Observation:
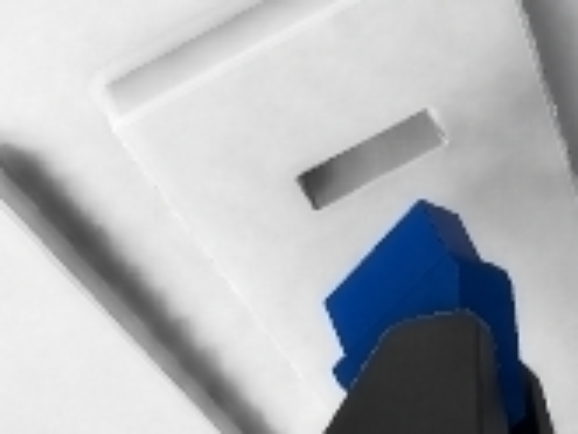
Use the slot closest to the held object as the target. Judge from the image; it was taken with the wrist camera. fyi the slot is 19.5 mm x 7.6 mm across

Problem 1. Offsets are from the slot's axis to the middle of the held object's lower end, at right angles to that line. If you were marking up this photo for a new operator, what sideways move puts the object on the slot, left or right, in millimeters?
Right, 3.5 mm
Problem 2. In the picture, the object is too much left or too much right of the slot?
Too much left
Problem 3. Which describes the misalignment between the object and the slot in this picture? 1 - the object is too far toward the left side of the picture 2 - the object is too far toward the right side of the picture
1
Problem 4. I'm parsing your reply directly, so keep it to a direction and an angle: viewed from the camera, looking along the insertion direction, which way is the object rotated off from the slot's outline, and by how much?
counterclockwise 30.3°
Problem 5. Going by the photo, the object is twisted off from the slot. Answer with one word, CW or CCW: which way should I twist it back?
CW
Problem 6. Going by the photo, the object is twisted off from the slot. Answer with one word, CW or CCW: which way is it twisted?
CCW
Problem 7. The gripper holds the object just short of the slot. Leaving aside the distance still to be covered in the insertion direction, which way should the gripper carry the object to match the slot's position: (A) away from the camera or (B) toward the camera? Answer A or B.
A
